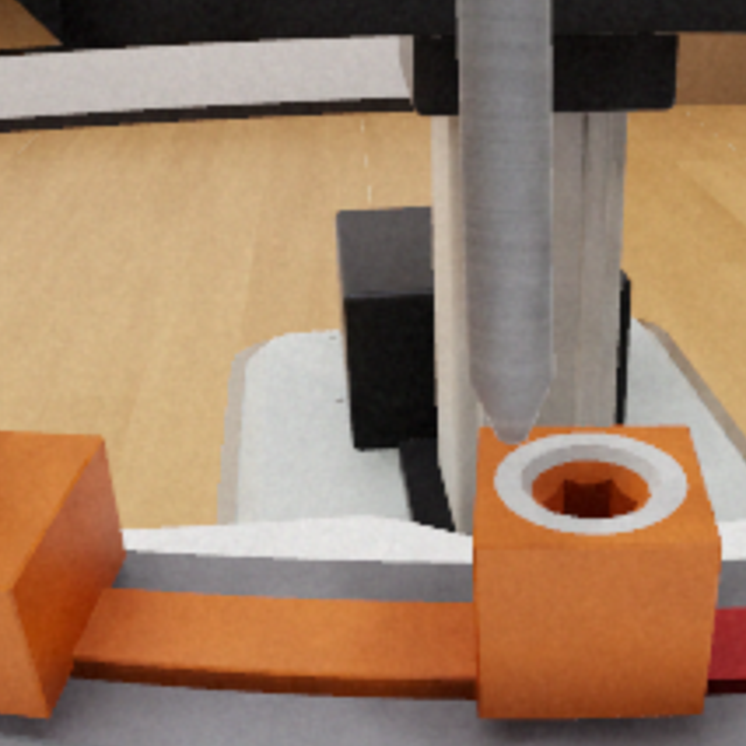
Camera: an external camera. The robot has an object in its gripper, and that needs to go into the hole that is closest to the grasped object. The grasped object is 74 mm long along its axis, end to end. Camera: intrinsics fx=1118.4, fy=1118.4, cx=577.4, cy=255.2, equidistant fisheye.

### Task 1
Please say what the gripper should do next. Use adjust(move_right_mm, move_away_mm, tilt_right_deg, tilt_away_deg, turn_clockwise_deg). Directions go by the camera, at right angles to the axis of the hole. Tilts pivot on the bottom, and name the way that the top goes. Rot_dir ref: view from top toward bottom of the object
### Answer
adjust(5.9, 5.1, 2, -4, 0)
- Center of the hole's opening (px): (591, 479)
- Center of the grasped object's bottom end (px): (512, 440)
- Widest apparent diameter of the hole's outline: 127 px
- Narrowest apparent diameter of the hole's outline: 67 px
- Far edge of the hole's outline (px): (590, 447)
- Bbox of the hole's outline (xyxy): [527, 447, 654, 515]
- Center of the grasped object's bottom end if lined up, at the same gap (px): (593, 408)
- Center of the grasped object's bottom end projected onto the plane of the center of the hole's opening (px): (512, 514)
